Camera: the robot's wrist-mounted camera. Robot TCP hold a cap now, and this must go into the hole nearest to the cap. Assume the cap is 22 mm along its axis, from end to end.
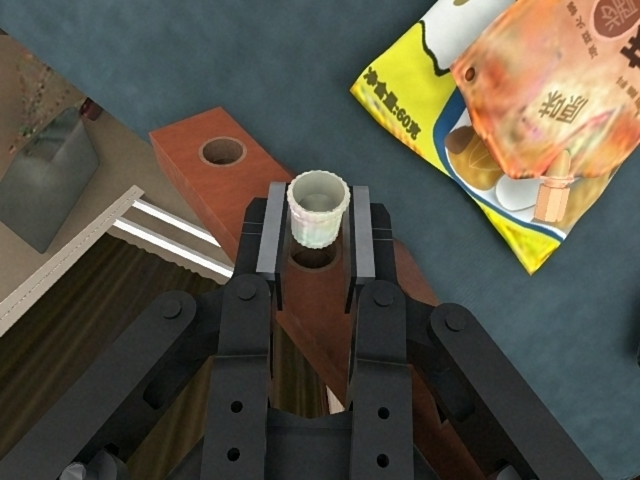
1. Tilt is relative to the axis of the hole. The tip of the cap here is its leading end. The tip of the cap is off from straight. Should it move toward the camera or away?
toward
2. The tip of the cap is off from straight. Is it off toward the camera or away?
away
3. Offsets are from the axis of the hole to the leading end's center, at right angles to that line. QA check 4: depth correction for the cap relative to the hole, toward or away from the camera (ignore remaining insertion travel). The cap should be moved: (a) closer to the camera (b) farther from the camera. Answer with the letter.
b
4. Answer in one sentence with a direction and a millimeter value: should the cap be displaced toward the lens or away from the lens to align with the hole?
It should be displaced 1.7 mm away from the lens.
